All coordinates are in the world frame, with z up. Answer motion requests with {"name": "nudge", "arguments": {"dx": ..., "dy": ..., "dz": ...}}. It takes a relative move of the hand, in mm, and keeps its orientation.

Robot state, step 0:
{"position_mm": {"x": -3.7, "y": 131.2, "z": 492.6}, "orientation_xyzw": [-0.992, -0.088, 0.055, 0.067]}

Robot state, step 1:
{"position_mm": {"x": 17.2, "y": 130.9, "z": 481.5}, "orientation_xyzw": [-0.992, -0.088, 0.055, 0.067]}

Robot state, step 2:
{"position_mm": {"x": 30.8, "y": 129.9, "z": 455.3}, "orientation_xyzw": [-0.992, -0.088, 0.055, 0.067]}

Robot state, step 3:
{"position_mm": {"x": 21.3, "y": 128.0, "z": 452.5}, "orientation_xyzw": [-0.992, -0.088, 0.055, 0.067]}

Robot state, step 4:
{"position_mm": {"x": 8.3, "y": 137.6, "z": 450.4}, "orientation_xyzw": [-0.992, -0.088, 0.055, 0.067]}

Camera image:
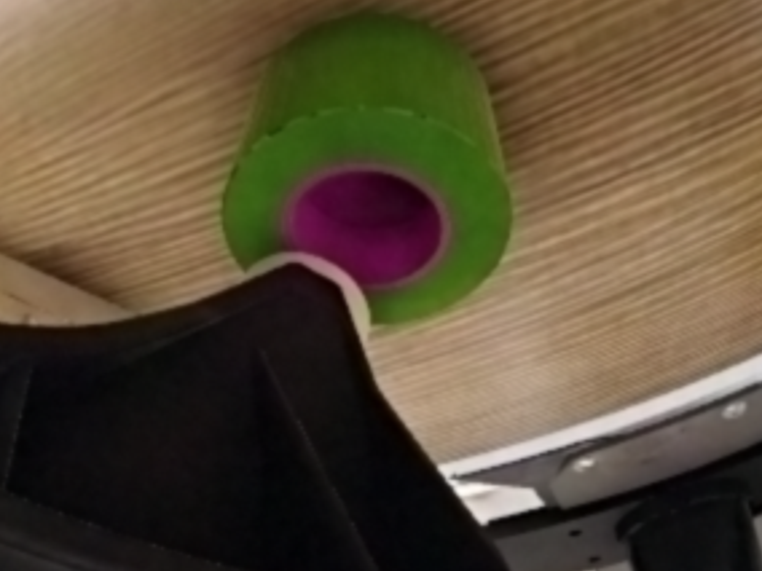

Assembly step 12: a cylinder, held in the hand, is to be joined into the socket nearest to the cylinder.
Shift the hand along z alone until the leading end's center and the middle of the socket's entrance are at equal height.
{"name": "nudge", "arguments": {"dx": 0.0, "dy": 0.0, "dz": -7.5}}

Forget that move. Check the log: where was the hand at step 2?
{"x": 30.8, "y": 129.9, "z": 455.3}

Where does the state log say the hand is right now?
{"x": 8.3, "y": 137.6, "z": 450.4}

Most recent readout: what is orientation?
[-0.992, -0.088, 0.055, 0.067]
